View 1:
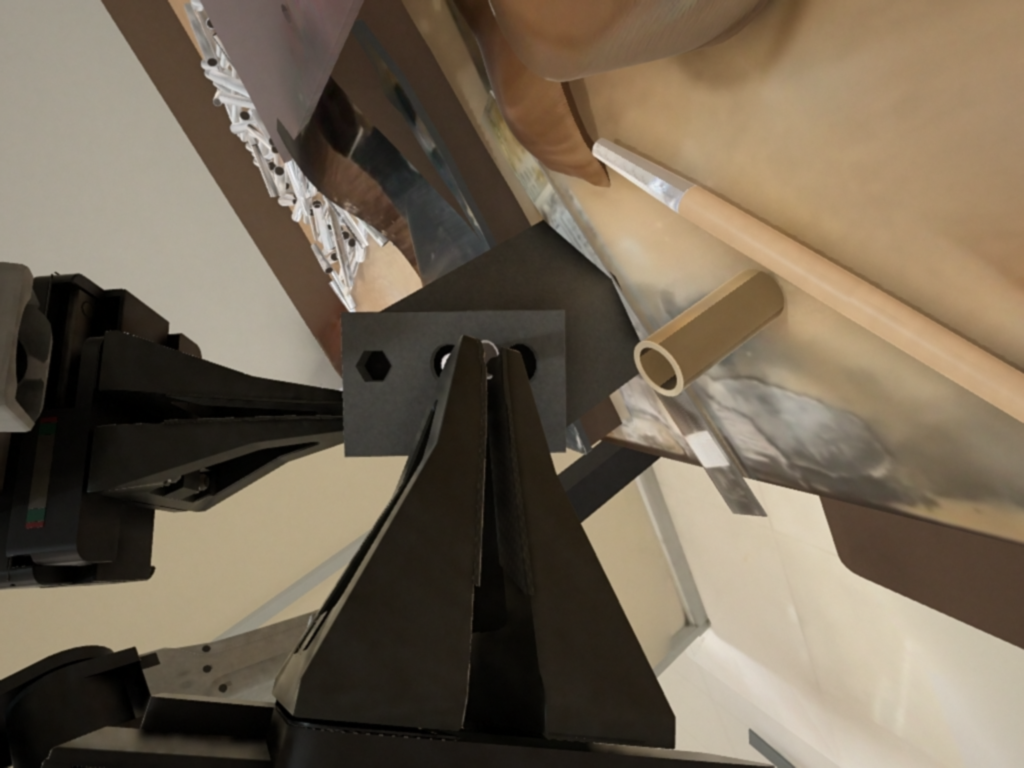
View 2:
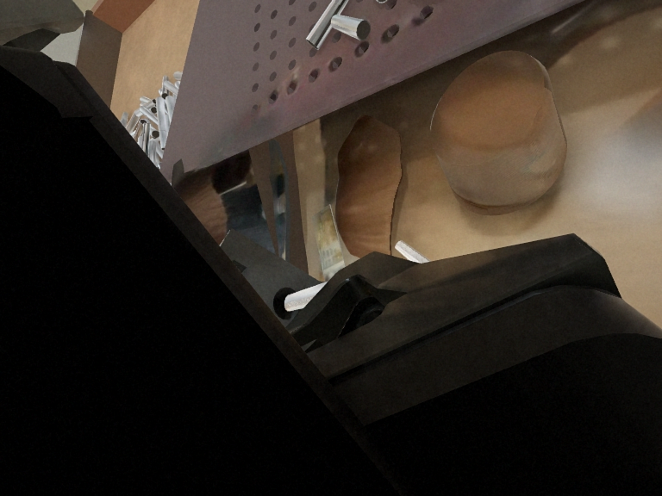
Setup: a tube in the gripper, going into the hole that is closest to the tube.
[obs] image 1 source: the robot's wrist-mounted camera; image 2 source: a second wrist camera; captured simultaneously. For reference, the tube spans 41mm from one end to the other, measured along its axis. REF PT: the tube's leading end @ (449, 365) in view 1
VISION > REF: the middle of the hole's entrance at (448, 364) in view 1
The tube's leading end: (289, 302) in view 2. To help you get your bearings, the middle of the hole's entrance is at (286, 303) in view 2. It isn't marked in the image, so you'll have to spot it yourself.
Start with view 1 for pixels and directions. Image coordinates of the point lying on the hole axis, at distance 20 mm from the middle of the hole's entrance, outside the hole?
(443, 365)
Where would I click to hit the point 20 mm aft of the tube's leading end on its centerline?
(465, 362)
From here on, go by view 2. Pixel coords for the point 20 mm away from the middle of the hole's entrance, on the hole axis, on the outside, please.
(312, 285)
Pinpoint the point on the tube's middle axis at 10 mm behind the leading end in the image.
(307, 297)
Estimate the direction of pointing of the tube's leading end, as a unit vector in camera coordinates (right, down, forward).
[-0.72, 0.28, 0.64]
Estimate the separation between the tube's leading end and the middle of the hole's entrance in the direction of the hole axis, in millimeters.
1.4 mm
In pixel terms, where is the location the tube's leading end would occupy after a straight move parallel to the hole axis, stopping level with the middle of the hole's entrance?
(287, 304)
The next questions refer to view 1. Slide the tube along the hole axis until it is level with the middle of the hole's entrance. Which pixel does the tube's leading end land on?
(449, 365)
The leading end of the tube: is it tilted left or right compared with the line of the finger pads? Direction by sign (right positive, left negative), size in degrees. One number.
-0.1
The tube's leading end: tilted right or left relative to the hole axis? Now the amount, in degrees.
left, 15.0 degrees
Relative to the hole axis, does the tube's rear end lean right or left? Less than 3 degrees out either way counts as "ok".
right
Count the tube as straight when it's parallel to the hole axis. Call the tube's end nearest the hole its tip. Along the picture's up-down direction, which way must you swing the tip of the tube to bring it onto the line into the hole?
Upward
